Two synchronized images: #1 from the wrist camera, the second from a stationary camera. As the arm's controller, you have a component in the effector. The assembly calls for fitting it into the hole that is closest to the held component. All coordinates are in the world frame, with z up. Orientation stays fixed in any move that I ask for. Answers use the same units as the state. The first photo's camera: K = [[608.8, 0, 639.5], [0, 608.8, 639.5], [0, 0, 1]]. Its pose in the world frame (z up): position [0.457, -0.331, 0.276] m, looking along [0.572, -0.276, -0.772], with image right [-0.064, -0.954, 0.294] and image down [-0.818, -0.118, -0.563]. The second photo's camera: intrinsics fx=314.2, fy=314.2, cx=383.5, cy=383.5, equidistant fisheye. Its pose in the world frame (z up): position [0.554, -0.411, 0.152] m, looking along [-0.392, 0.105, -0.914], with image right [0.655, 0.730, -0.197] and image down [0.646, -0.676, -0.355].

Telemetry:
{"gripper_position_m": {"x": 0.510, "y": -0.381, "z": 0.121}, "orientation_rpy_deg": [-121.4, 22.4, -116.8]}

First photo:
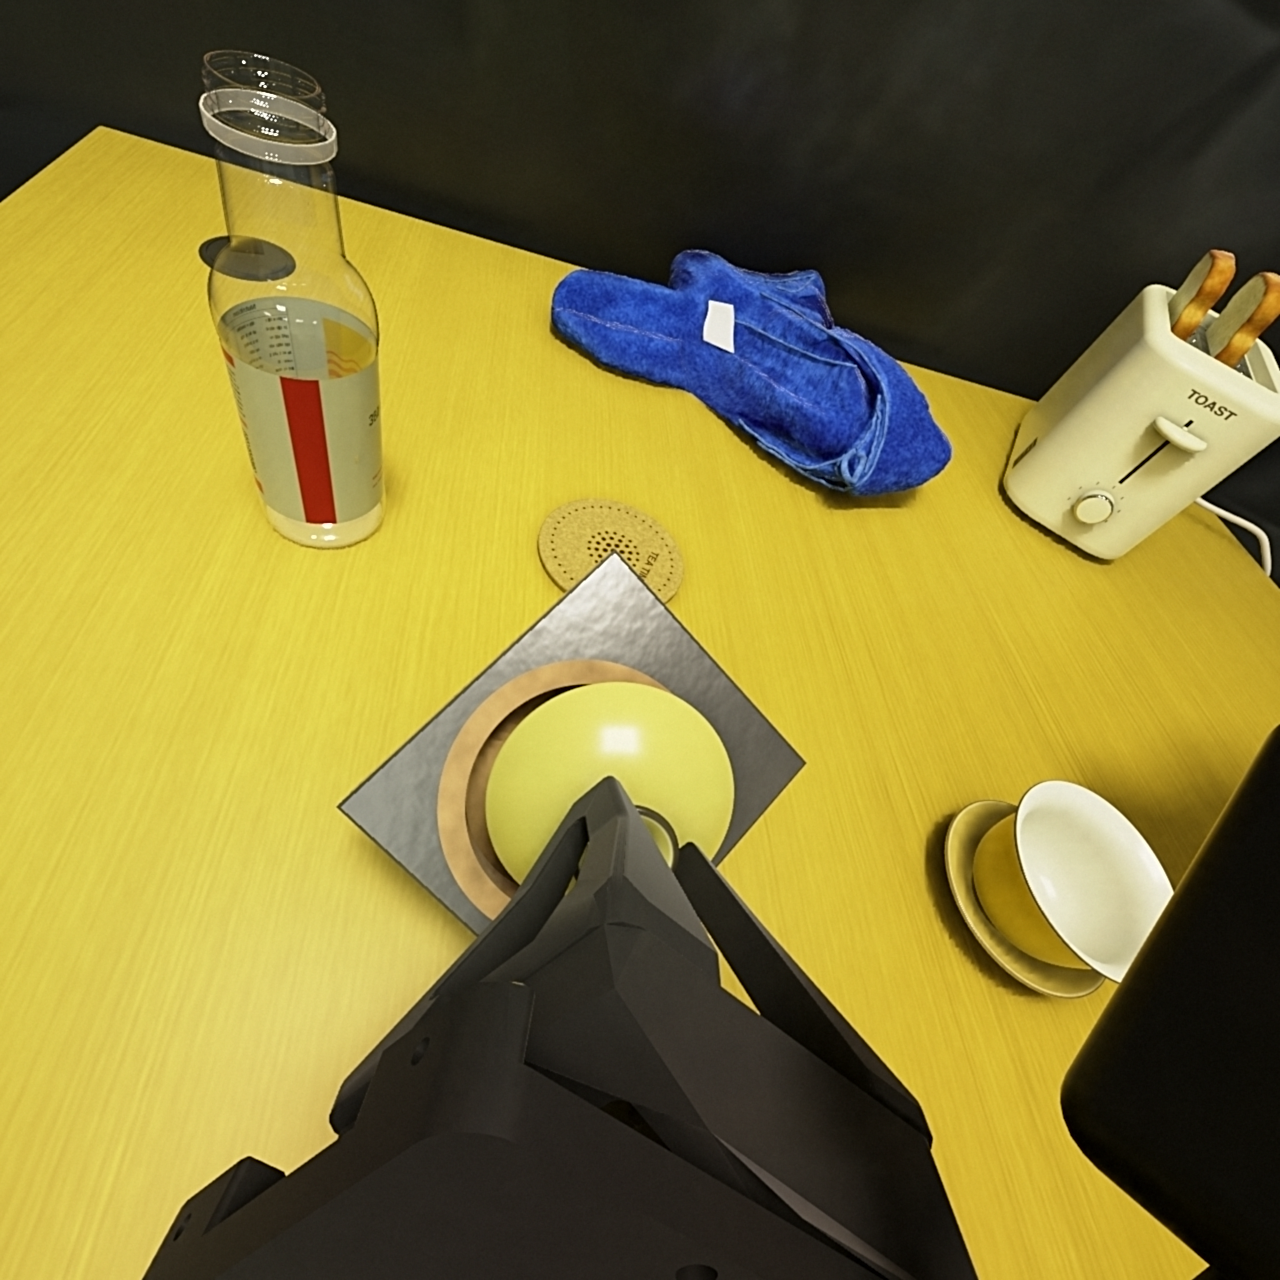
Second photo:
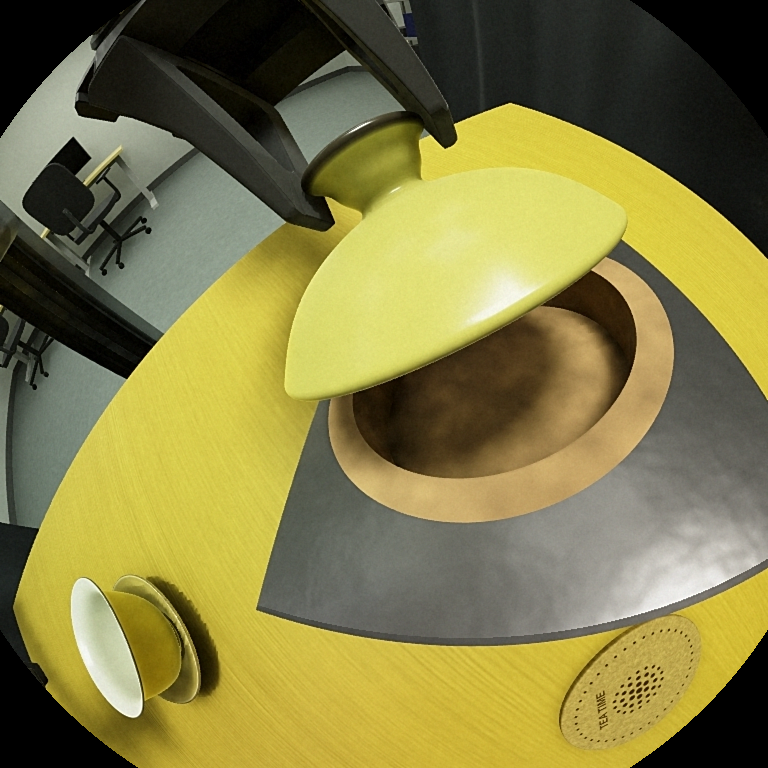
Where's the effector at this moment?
{"x": 0.510, "y": -0.381, "z": 0.121}
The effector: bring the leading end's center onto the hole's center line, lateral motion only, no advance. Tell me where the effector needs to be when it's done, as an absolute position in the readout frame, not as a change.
{"x": 0.507, "y": -0.376, "z": 0.119}
